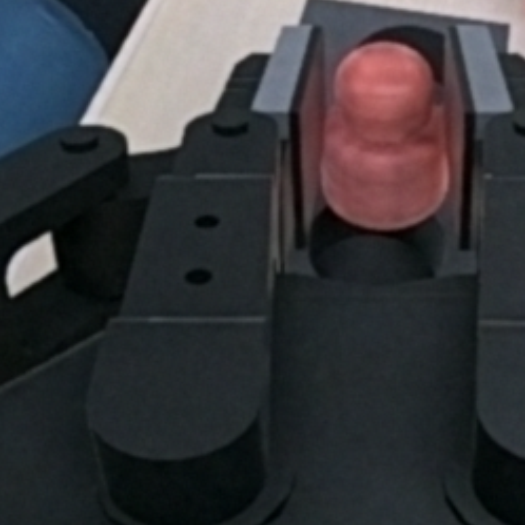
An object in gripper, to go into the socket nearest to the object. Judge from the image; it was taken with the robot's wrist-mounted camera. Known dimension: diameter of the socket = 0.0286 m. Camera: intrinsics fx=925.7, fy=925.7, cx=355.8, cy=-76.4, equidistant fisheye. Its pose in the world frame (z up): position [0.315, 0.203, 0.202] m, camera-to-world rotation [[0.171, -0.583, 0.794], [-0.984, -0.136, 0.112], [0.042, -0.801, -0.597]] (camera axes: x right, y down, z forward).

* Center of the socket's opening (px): (377, 244)
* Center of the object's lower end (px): (384, 183)
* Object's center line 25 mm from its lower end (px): (384, 83)
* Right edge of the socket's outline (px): (447, 251)
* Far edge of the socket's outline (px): (383, 189)
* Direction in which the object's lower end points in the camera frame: [0.02, 0.84, 0.54]
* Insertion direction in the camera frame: [-0.04, 0.80, 0.60]
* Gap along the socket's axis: 23.2 mm
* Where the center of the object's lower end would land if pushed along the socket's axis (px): (377, 251)
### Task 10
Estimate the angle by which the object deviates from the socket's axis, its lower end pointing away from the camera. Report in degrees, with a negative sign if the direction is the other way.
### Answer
-4
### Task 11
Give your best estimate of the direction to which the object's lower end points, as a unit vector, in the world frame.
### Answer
[-0.06, -0.08, -1.00]
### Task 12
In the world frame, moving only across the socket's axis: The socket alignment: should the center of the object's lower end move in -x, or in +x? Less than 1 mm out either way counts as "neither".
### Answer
+x
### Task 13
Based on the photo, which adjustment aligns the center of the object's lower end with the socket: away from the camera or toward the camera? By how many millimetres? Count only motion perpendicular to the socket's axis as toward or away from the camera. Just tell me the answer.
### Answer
Away, 1.6 mm
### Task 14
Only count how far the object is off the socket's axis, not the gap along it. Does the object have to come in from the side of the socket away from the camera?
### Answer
No
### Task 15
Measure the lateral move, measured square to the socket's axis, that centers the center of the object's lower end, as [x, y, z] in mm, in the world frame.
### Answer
[1.6, 0.3, 0.0]
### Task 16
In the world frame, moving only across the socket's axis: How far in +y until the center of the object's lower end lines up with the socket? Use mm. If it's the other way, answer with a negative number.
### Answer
0.3
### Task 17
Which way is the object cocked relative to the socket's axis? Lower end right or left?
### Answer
Right
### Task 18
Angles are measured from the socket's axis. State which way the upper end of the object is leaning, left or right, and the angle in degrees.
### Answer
Left, 4 degrees
